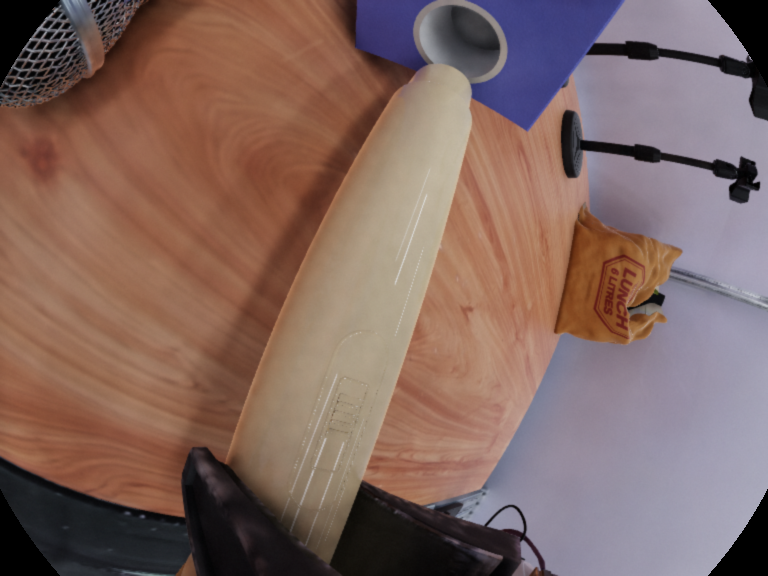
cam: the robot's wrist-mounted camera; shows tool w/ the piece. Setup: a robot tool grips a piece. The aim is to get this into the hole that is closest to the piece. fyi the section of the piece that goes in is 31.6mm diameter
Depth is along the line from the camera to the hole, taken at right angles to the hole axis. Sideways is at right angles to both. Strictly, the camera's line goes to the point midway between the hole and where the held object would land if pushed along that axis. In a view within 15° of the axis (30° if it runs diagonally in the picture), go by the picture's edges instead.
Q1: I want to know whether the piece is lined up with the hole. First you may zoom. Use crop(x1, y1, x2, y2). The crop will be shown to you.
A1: crop(140, 0, 590, 450)
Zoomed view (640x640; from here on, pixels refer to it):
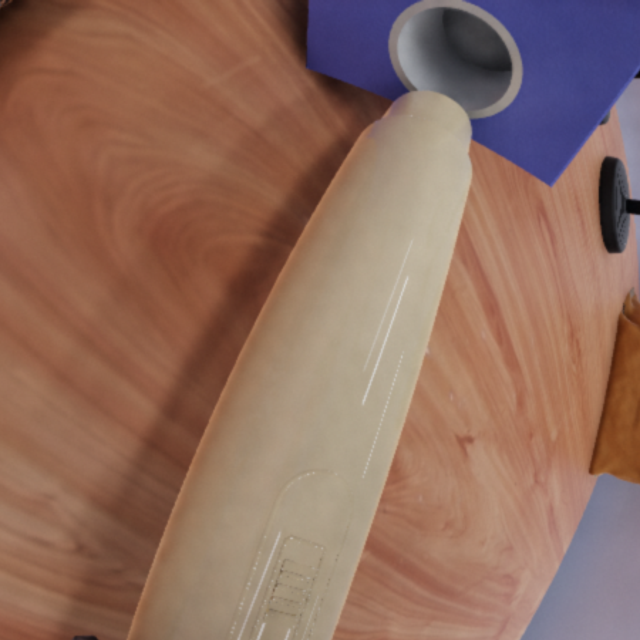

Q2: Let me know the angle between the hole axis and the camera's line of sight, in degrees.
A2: 31 degrees

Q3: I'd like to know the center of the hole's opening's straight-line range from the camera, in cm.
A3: 12.5 cm

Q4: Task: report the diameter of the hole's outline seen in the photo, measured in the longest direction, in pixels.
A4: 122 px

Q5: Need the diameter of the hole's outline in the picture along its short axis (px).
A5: 95 px

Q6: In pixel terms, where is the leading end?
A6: (429, 124)

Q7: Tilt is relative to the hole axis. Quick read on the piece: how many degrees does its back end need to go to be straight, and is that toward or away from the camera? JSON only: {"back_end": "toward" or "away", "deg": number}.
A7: {"back_end": "away", "deg": 7}

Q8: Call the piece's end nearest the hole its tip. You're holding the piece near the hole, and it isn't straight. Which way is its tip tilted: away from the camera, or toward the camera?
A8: away

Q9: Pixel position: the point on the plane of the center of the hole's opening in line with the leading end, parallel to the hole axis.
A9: (434, 119)

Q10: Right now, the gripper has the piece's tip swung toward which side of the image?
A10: Left

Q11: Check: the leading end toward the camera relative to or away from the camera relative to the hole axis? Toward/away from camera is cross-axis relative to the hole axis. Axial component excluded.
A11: Away

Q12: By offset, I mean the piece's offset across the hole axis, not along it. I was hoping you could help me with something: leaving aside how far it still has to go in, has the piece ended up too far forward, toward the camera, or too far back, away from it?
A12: back

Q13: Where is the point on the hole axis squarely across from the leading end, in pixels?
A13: (447, 65)

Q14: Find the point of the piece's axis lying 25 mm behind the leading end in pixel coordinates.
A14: (409, 172)

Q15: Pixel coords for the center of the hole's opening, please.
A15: (452, 60)

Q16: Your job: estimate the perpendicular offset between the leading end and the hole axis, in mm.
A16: 22 mm
